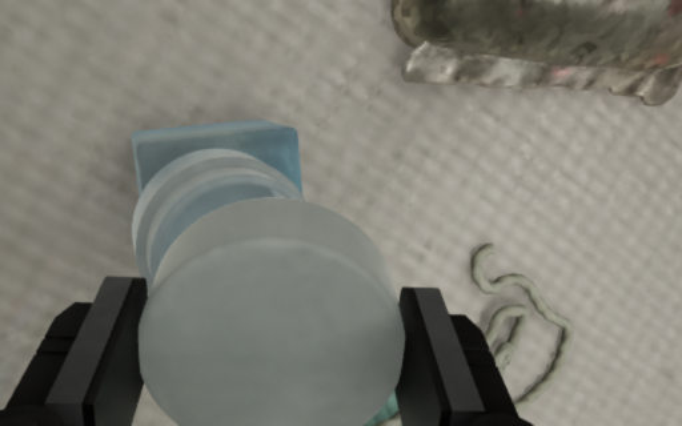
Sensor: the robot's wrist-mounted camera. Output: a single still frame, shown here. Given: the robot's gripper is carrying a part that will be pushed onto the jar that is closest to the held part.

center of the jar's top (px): (241, 261)
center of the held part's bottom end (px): (275, 303)
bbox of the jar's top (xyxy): [152, 176, 323, 343]
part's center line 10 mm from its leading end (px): (274, 332)
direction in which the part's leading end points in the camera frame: [-0.06, -0.44, 0.90]
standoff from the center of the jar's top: 34.1 mm
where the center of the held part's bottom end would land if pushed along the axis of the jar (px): (243, 262)
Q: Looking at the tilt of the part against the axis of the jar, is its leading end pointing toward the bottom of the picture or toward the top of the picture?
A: up
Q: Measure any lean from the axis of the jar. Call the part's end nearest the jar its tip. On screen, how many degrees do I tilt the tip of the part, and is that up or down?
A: 14.5°, down
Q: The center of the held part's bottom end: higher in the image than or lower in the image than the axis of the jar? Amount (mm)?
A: 0.2 mm lower
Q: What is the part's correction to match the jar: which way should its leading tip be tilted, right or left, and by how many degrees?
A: Left, 15.4 degrees
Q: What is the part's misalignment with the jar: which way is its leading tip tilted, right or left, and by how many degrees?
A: Right, 15.4 degrees
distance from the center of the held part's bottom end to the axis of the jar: 0.7 mm
